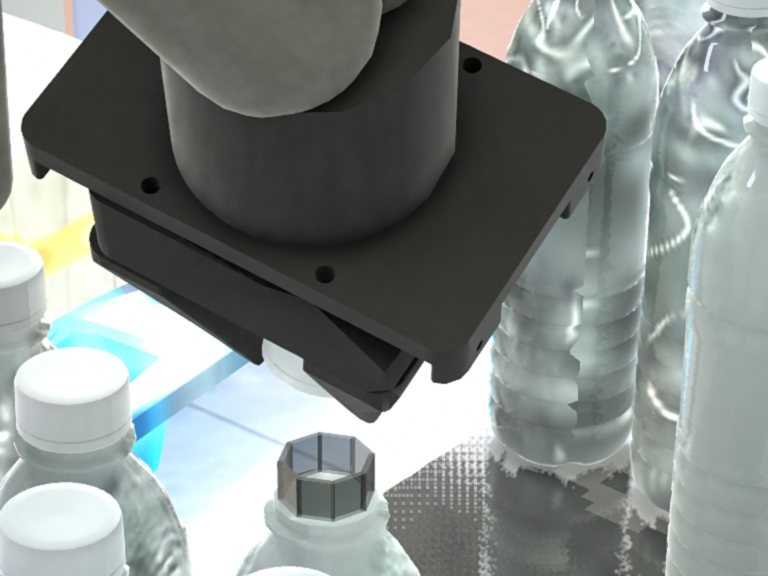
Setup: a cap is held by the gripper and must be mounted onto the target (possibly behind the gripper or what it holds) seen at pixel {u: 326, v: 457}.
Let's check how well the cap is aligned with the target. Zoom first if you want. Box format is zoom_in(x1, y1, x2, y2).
zoom_in(200, 280, 480, 560)
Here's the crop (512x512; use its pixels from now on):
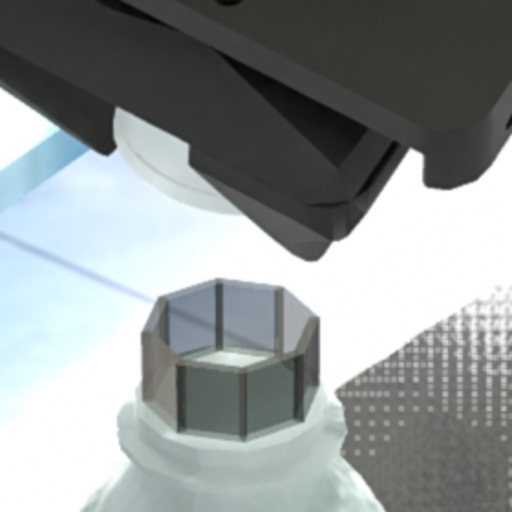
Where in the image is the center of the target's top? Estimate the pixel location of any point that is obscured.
(231, 324)
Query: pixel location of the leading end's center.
(224, 144)
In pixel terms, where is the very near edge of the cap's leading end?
(221, 217)
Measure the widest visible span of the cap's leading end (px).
227 px
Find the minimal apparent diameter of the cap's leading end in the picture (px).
142 px
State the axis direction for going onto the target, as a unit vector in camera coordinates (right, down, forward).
[-0.01, 0.88, 0.48]
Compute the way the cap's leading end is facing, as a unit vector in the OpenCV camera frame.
[-0.18, 0.78, 0.60]
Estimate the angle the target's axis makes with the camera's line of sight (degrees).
57°
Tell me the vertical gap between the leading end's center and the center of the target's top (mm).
28 mm
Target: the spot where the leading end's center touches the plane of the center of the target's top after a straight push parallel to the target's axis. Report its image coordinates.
(224, 330)
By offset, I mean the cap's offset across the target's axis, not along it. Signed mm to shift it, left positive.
-1 mm
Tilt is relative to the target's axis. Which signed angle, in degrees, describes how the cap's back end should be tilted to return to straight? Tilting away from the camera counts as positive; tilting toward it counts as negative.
+9°
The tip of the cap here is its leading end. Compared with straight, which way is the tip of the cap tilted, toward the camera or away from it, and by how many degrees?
Away from the camera, 9°
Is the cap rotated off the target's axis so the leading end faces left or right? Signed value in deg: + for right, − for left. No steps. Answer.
-9
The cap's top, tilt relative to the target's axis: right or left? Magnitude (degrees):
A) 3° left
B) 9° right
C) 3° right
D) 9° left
B
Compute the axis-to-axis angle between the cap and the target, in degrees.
13°
